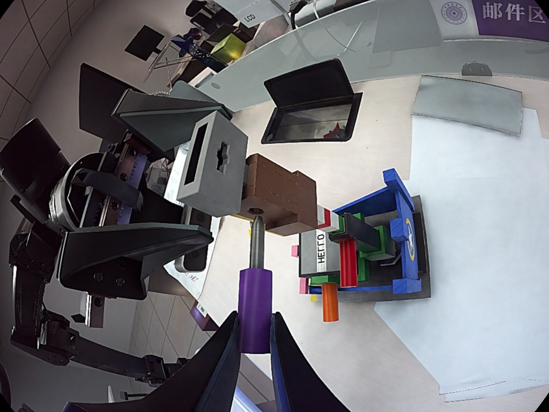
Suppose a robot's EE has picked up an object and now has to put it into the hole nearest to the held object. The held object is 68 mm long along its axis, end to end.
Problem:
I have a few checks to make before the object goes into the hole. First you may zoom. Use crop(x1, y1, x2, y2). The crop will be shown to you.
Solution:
crop(200, 180, 300, 280)
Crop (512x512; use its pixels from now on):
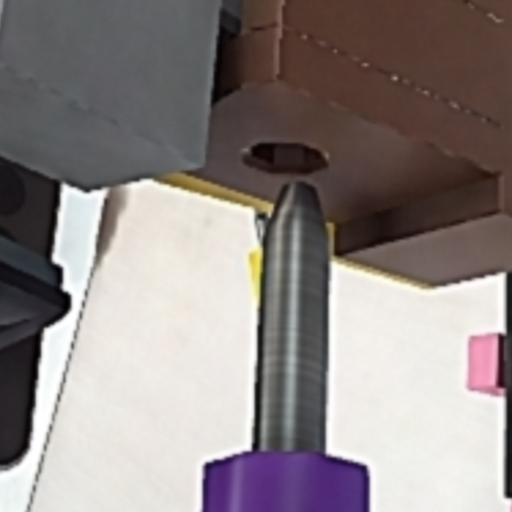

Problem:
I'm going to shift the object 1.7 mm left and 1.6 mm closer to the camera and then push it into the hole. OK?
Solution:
Not yet. Swing the object's tail end 9.0 degrees farther from the camera, pivoting on its leading end. Then make that move, and push it straight in.
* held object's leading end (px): (298, 188)
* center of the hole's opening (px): (284, 158)
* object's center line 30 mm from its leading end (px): (288, 472)
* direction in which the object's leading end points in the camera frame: [0.00, -0.85, 0.52]
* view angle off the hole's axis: 69.0 degrees
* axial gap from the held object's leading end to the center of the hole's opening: 2.6 mm
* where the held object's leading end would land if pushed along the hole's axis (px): (300, 164)
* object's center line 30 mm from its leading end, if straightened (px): (282, 480)
